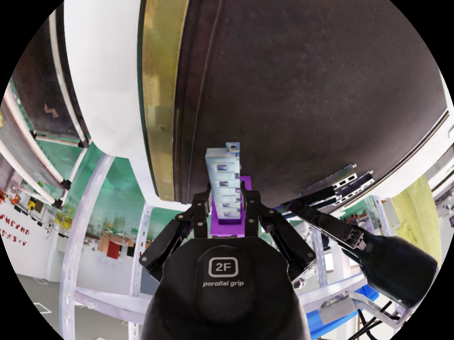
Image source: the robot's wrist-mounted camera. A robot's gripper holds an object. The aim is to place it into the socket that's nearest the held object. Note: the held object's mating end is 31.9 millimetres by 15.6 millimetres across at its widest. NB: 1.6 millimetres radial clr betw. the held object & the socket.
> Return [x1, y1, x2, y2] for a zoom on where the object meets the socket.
[190, 160, 290, 260]
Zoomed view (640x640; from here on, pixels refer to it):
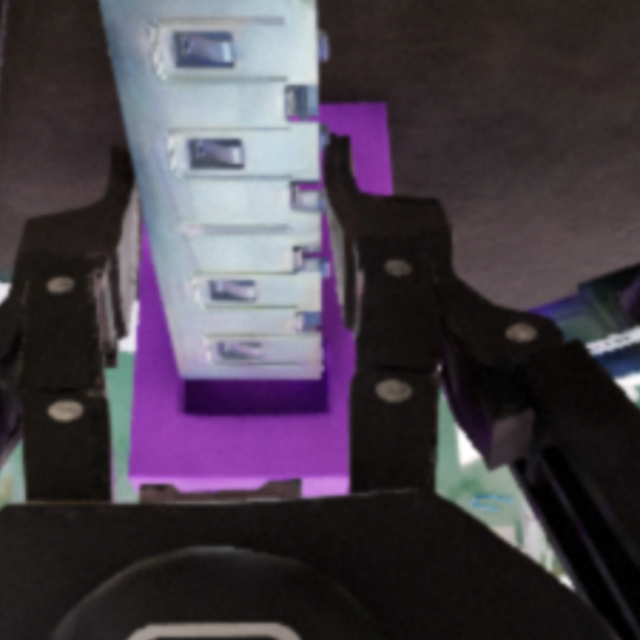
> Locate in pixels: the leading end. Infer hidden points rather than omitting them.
[252, 354]
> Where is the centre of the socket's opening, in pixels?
[254, 377]
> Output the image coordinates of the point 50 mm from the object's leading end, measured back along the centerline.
[242, 216]
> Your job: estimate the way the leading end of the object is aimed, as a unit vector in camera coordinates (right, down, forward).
[0.05, 0.74, 0.68]
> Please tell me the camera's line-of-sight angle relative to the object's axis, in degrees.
32°
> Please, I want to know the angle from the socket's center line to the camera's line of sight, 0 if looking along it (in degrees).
20°
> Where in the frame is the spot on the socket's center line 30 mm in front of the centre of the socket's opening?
[249, 328]
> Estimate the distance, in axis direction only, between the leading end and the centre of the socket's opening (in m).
0.0060 m
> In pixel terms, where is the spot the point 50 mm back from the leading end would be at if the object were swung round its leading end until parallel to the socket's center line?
[242, 257]
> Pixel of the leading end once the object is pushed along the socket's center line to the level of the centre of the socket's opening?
[253, 363]
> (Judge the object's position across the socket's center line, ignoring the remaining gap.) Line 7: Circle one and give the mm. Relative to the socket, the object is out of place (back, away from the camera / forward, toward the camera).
Back, away from the camera, 3.5 mm
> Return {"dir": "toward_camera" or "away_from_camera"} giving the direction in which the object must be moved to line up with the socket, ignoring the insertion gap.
{"dir": "toward_camera"}
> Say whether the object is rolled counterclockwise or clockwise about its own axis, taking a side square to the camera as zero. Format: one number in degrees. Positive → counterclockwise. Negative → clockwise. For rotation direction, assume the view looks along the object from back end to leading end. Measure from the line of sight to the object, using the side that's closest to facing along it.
-5
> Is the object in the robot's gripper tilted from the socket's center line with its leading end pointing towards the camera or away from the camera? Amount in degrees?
Towards, 11°
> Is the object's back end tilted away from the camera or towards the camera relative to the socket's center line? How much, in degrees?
Away, 11°
